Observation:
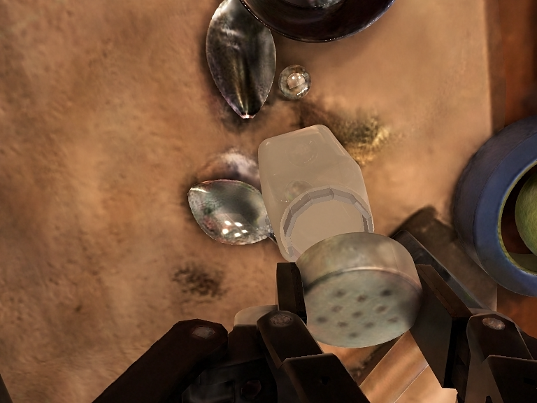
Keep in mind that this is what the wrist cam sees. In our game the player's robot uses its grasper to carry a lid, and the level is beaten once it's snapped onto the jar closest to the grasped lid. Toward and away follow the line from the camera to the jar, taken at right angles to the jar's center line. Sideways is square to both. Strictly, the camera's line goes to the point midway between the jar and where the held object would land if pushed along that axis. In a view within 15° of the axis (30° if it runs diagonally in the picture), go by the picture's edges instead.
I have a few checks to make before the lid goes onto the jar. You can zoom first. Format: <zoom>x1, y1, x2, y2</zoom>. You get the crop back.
<zoom>220, 153, 470, 403</zoom>
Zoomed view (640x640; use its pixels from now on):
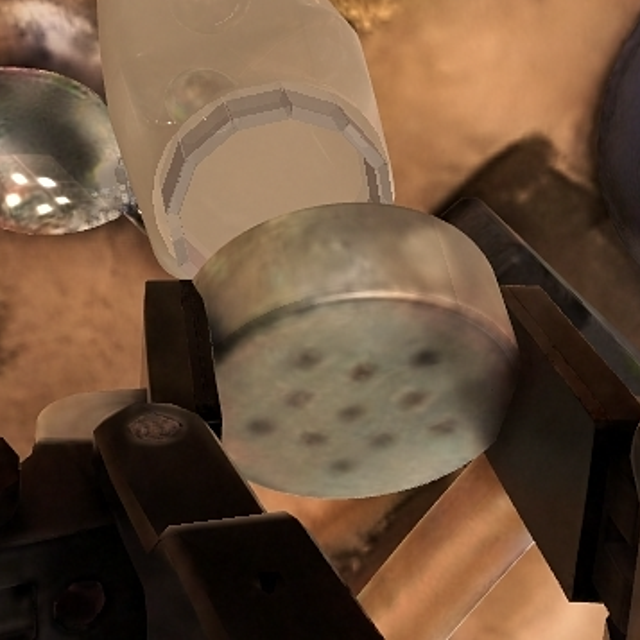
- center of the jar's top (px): (281, 215)
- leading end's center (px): (336, 310)
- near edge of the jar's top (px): (238, 116)
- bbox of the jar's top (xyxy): [167, 106, 394, 317]
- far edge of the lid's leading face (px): (382, 402)
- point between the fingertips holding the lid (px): (335, 352)
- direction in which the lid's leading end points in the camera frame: [-0.01, -0.63, 0.78]
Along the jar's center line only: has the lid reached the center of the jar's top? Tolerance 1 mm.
no
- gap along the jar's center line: 32 mm
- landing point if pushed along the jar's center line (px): (292, 211)
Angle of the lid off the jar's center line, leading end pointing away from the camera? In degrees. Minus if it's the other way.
-16.3
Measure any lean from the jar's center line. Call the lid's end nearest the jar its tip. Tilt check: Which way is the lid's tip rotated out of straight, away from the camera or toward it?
The tip is rotated 16.3° toward the camera.
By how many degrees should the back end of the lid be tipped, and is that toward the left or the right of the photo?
9.7°, toward the right.
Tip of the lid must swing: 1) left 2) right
1
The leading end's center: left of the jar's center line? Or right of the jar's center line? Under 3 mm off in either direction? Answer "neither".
neither
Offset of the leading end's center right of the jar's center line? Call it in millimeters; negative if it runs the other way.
2
